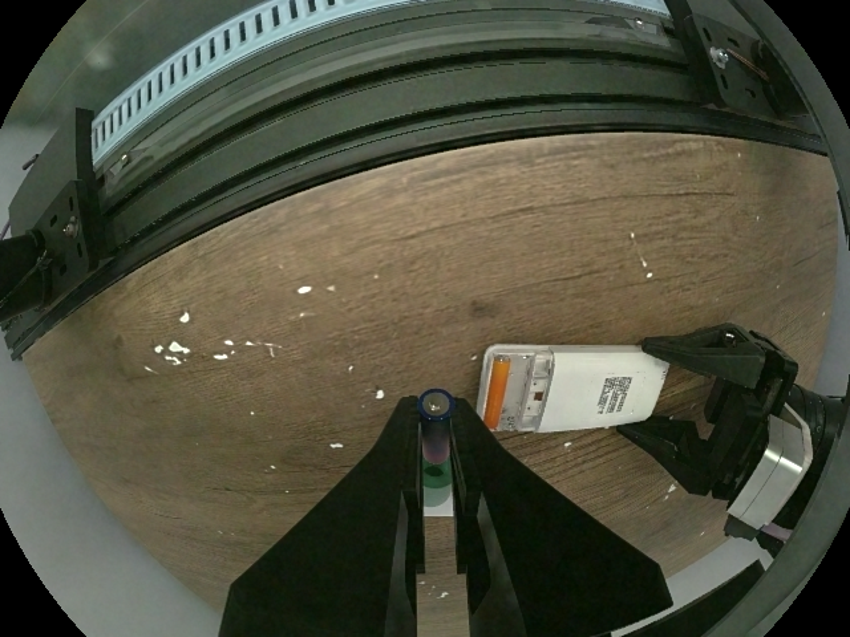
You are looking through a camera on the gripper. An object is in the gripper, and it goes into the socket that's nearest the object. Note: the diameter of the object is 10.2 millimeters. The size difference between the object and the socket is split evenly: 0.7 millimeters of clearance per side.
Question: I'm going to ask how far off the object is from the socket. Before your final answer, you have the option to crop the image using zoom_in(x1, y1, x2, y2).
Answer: zoom_in(360, 370, 500, 510)
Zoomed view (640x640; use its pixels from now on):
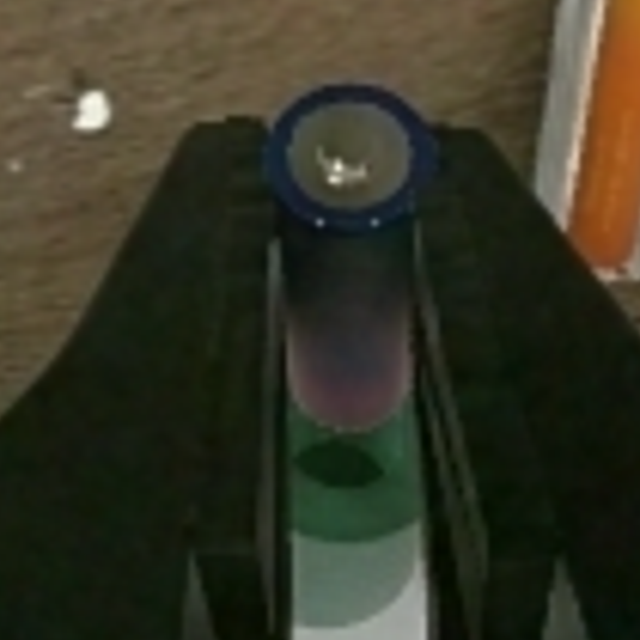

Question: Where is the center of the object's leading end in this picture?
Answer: [350, 377]

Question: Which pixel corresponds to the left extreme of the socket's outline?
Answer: [286, 424]

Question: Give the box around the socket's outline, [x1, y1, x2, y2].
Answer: [285, 382, 402, 489]

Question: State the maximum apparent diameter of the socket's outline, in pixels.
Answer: 117 px

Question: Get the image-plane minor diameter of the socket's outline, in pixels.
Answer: 105 px

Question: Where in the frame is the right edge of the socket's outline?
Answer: [402, 445]

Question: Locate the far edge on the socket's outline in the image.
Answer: [354, 383]

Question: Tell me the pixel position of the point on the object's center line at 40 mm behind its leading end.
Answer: [349, 178]

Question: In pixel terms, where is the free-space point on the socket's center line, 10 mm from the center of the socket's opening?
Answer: [351, 398]

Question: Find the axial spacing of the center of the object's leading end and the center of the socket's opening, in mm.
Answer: 22.8 mm

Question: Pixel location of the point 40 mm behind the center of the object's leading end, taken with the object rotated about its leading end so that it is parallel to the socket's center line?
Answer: [396, 126]

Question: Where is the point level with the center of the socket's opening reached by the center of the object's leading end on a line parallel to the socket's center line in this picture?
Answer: [333, 465]

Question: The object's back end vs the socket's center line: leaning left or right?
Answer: left

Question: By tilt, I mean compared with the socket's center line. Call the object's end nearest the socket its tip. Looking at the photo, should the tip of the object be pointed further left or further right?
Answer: It should be pointed further left.

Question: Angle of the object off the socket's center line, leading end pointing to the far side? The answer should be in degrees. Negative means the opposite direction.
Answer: 6

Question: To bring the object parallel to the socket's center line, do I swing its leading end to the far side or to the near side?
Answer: near side

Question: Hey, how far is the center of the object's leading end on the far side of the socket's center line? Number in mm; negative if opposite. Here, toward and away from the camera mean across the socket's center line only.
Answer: -3.5

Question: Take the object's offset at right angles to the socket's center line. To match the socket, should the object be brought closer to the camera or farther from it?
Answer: Farther

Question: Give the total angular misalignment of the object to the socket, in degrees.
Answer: 7°
